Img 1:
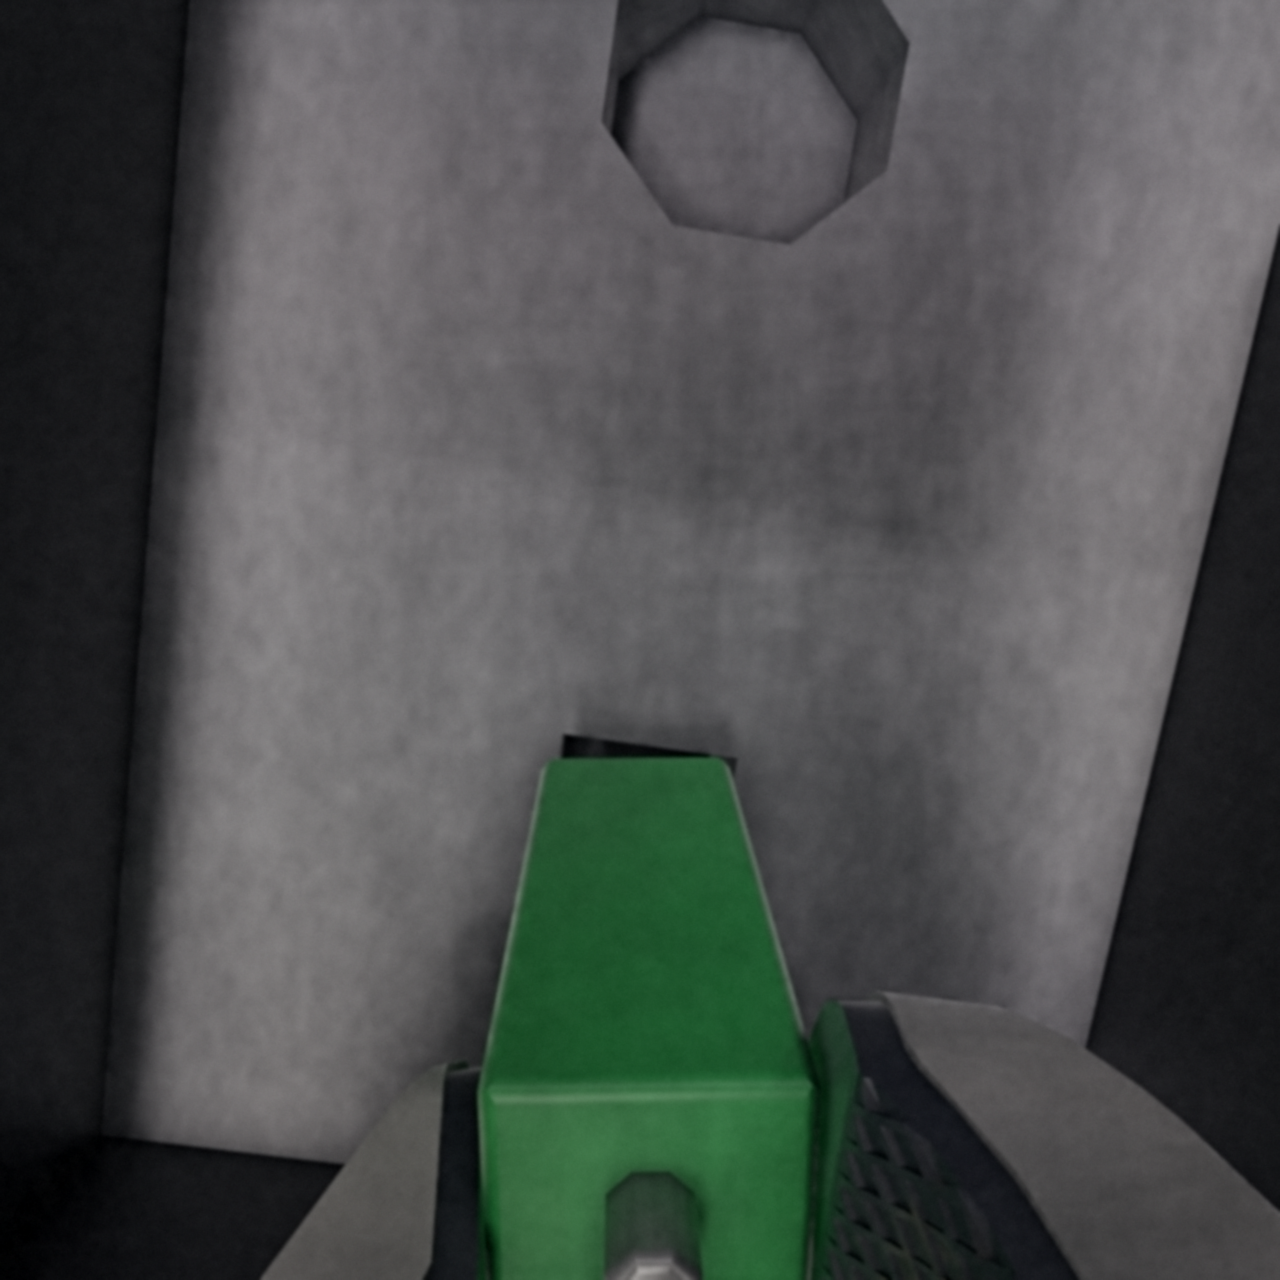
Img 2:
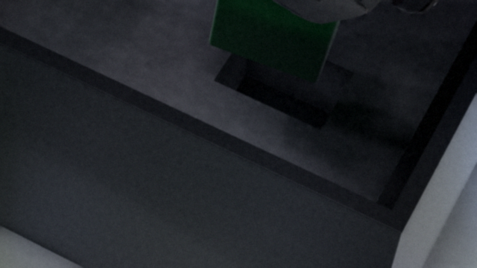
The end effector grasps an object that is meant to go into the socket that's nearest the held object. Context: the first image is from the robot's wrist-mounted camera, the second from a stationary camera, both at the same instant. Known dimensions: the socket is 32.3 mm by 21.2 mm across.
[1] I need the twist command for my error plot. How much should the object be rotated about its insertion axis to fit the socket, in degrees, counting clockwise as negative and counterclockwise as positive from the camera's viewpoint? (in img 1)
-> -9°
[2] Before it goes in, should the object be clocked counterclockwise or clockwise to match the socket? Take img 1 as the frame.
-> clockwise
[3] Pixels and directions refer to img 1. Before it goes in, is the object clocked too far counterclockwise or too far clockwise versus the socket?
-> counterclockwise
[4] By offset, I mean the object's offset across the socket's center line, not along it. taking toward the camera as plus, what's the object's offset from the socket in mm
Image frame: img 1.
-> +4 mm
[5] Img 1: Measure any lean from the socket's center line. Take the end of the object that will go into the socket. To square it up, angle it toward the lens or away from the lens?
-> Away from the lens
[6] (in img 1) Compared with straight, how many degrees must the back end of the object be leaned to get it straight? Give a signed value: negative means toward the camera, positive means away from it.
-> -5°
